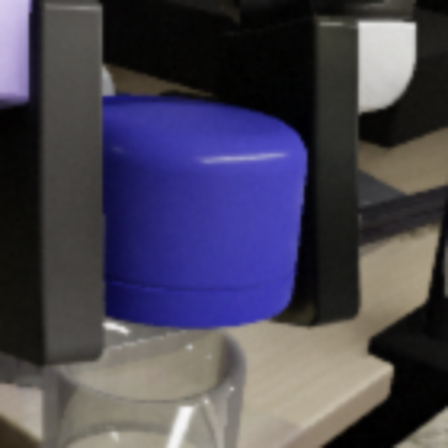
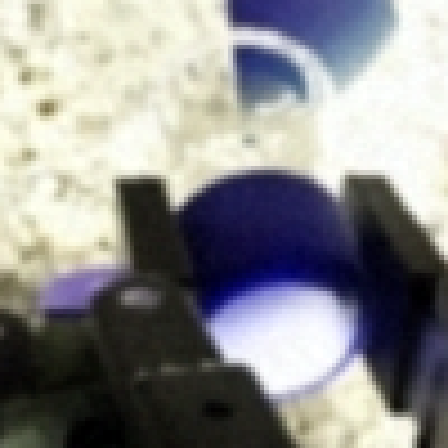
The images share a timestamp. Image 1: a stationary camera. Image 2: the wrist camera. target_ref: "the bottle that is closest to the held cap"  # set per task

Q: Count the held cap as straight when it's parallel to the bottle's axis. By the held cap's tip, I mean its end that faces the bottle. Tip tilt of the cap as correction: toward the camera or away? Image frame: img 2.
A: As correction, the tip should be tilted 4.3° toward the camera.
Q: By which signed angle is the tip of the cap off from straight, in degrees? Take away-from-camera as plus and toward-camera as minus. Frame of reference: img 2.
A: +4.3°
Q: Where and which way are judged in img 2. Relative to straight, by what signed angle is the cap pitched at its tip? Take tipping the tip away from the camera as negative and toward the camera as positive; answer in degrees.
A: -4.3°
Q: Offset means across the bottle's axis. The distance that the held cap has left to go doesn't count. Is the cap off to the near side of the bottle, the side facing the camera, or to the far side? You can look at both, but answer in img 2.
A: far
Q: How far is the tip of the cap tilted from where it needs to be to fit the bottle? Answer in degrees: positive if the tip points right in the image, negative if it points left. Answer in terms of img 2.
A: -5.4°
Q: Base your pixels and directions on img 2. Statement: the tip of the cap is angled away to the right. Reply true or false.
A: false
